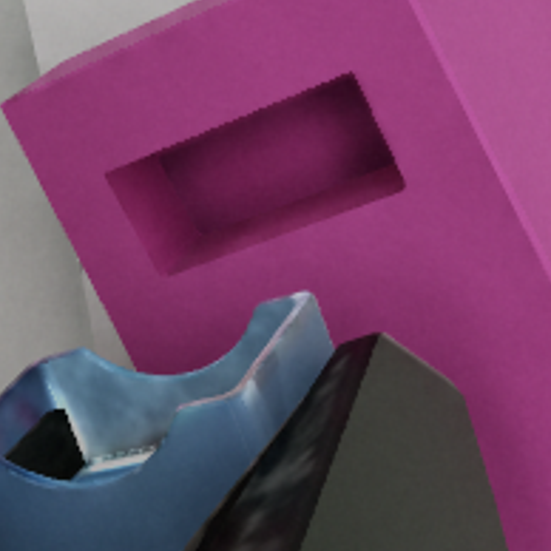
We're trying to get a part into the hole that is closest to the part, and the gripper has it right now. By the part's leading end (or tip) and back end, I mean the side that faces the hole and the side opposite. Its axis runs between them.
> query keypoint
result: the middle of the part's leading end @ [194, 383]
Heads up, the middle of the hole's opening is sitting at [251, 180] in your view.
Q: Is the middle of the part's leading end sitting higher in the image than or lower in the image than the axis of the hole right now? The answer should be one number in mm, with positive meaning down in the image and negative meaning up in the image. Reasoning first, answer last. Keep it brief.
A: Leading end at [194, 383], hole at [251, 180]
Gap along the axis ≈ 21.4 mm
Pushed straight in, it lands at [288, 261]
Its miss has a component of 73.8 px down in the image
Scale that way ≈ 11.31 px/mm
Offset = 73.8 / 11.31 = 6.5 mm
Final answer: 6.5
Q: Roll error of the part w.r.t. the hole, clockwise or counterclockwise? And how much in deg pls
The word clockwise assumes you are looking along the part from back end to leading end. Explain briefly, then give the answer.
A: Across its leading end, its midline runs from [169, 324] to [220, 442]
Matched to the hole, that would run from [165, 325] to [224, 441]
So it's rolled about 4° clockwise
Final answer: Clockwise, 4°
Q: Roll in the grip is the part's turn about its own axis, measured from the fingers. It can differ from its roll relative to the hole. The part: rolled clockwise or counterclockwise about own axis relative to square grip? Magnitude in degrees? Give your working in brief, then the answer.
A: Across its leading end, its midline runs from [169, 324] to [220, 442]
Square in the fingers, that would run from [169, 324] to [220, 442]
So it's rolled about 0°
Final answer: 0°
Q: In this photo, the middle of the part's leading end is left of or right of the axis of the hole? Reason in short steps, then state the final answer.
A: Leading end at [194, 383], hole at [251, 180]
Gap along the axis ≈ 21.4 mm
Pushed straight in, it lands at [288, 261]
Its miss has a component of 40.6 px right
Scale that way ≈ 11.9 px/mm
Offset = 40.6 / 11.9 = 3.4 mm
Final answer: Right
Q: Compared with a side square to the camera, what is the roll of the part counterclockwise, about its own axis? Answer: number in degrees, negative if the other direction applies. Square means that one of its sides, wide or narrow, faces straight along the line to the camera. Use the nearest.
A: -33
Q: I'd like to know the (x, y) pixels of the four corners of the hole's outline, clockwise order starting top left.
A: [103, 173], [352, 70], [412, 187], [158, 280]
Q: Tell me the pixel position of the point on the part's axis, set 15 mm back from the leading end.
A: [108, 494]
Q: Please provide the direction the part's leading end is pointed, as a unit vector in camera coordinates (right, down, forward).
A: [0.42, -0.24, 0.88]
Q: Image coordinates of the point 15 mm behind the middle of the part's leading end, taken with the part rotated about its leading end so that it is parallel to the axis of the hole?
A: [108, 496]
